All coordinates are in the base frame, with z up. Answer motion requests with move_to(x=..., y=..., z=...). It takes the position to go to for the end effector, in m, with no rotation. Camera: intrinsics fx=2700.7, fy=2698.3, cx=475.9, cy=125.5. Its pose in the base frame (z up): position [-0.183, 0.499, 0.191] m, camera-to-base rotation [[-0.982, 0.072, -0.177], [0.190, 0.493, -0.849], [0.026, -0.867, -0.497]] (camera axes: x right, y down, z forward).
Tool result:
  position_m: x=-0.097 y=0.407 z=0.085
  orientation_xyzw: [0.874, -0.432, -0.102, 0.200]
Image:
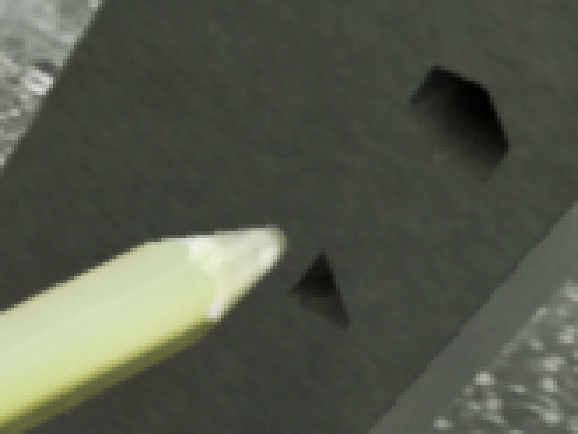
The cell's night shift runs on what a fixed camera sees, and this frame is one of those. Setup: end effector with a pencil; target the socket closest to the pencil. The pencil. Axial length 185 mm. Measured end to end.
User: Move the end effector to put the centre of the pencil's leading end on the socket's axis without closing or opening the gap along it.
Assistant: move_to(x=-0.098, y=0.408, z=0.087)
